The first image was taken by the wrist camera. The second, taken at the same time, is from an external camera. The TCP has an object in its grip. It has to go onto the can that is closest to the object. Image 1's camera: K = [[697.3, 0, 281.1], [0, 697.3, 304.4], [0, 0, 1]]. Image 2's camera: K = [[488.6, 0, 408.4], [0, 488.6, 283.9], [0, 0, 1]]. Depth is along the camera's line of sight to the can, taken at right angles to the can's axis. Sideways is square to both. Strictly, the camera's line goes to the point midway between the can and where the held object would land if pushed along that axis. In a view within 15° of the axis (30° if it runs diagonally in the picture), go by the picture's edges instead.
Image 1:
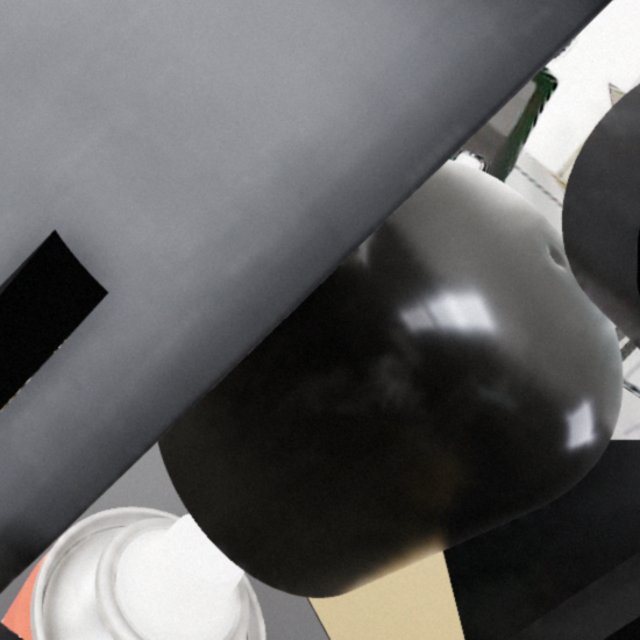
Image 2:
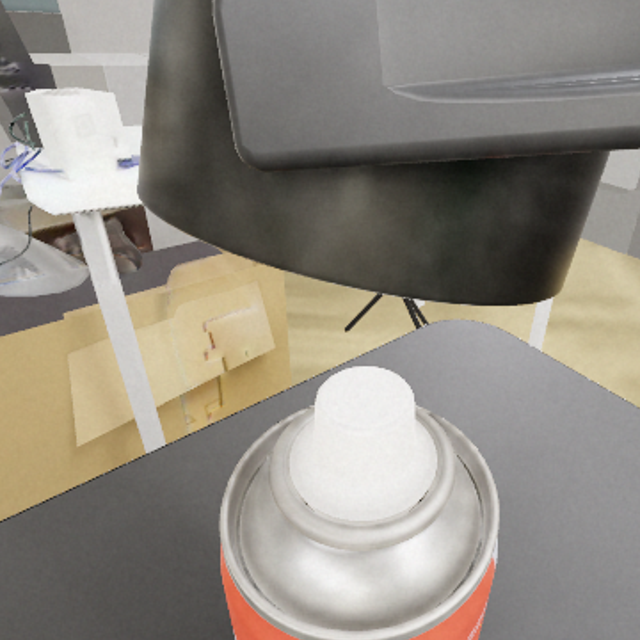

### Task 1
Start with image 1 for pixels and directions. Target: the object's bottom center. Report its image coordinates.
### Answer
(286, 436)

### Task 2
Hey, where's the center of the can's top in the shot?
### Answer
(210, 546)

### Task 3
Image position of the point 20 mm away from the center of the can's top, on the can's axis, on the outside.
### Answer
(263, 481)

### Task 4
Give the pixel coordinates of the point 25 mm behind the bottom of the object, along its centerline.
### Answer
(392, 366)

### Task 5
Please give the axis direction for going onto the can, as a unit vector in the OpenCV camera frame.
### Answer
[-0.50, 0.73, 0.46]

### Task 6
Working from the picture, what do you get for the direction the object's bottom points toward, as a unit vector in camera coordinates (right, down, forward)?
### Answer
[-0.63, 0.53, 0.57]

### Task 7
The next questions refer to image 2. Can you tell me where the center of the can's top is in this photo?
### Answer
(366, 394)

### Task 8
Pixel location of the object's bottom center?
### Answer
(364, 225)

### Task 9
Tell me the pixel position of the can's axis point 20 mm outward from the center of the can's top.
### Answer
(368, 288)

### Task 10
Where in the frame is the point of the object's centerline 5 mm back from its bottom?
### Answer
(372, 187)

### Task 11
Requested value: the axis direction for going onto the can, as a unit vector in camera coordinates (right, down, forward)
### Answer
[-0.06, 0.87, 0.48]

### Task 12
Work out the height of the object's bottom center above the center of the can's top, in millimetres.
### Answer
30.2

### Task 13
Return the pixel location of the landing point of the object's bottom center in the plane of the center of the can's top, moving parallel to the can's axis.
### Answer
(361, 400)

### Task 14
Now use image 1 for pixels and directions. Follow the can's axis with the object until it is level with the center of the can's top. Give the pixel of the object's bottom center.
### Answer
(205, 540)

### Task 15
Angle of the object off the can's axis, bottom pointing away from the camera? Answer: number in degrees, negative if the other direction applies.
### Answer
7

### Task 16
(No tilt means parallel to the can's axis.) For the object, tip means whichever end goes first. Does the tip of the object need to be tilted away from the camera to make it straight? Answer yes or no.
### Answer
no

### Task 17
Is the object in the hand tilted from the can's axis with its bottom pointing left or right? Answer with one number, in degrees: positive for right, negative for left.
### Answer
-14

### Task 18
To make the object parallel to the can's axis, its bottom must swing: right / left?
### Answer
Right
